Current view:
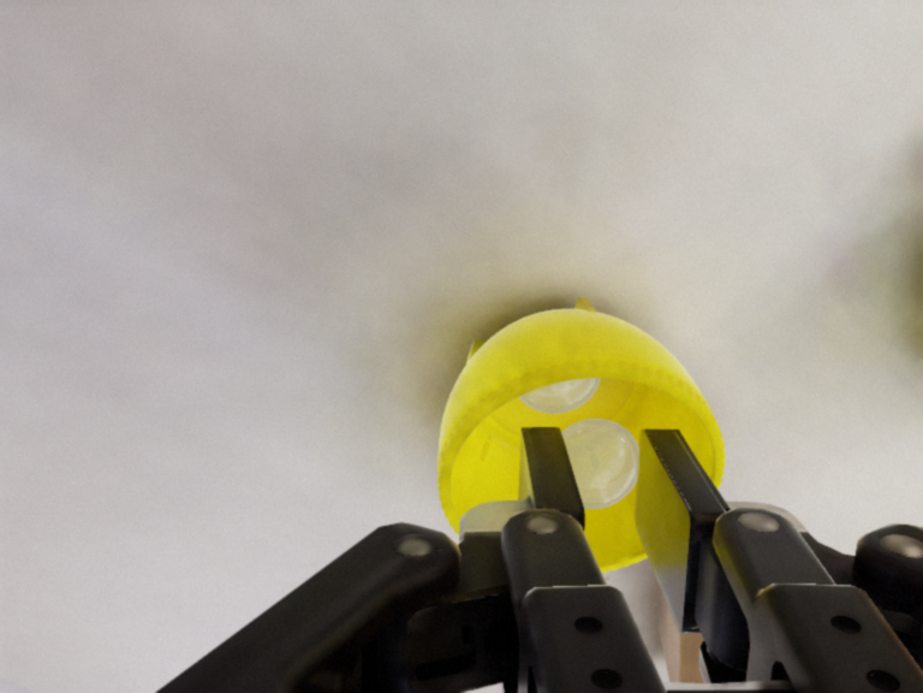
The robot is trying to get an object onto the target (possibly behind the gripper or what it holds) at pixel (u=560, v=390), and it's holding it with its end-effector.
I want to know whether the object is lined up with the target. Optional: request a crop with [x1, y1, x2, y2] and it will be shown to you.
[480, 300, 710, 530]
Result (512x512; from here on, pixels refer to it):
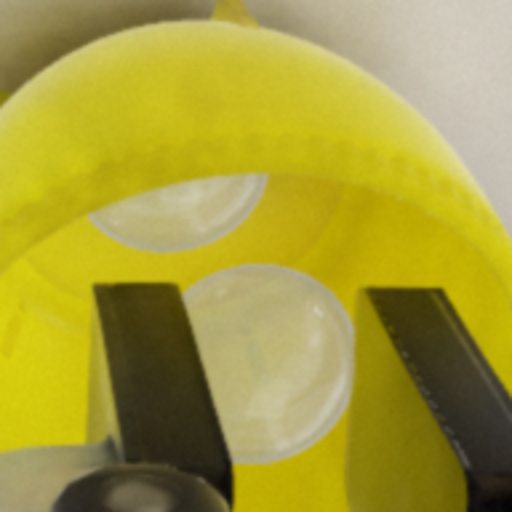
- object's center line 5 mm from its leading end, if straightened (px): [257, 388]
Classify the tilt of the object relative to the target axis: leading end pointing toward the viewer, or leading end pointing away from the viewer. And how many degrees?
away, 9°
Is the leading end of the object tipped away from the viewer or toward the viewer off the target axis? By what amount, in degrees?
away, 9°
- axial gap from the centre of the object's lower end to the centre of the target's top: 22.6 mm
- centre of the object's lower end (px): [247, 349]
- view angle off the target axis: 40°
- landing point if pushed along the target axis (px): [206, 194]
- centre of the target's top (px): [179, 200]
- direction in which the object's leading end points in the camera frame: [-0.02, -0.45, 0.89]
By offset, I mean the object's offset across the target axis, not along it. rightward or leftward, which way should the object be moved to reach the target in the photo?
leftward
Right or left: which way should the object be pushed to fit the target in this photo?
It should be pushed to the left.
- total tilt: 9°
